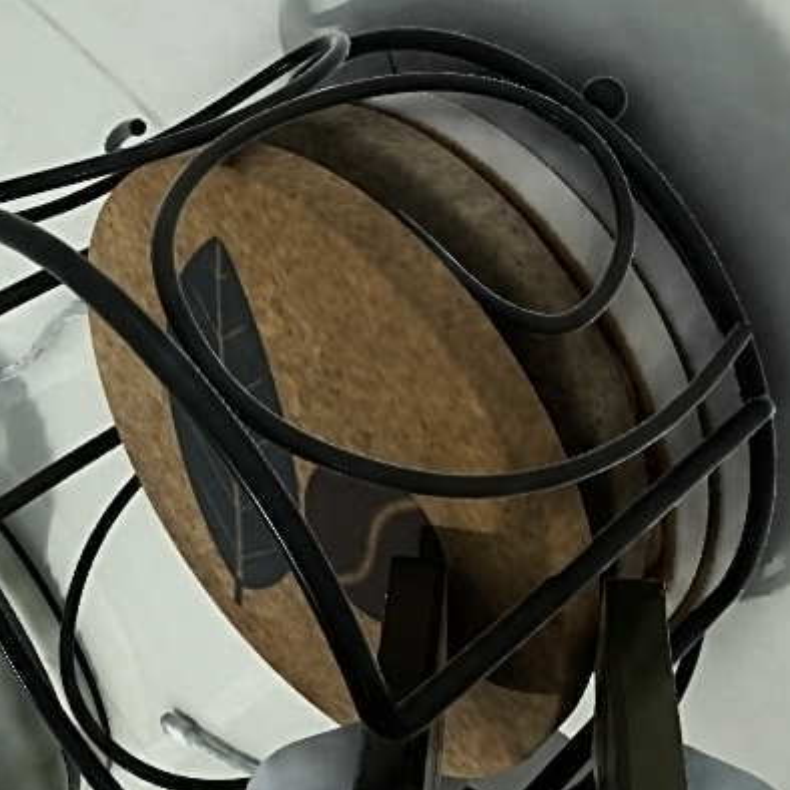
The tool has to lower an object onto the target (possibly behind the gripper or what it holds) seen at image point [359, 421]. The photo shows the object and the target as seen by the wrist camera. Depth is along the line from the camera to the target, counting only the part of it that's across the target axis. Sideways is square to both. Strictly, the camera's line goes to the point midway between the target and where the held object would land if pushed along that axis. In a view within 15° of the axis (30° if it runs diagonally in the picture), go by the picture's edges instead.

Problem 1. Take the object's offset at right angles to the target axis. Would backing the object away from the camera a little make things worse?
No
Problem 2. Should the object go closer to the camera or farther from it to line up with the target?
Farther
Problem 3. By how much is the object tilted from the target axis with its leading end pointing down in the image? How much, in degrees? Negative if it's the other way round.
-1
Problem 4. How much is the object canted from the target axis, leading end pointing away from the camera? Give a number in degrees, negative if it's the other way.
0
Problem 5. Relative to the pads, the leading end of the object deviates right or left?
right
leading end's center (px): [330, 455]
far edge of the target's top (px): [243, 498]
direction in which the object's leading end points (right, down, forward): [0.68, -0.40, 0.62]
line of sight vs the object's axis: 61 degrees
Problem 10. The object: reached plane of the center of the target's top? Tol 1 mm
no
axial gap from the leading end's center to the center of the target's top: 10.9 mm
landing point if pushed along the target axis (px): [383, 421]
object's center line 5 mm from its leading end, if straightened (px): [305, 472]
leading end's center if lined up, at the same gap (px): [307, 455]
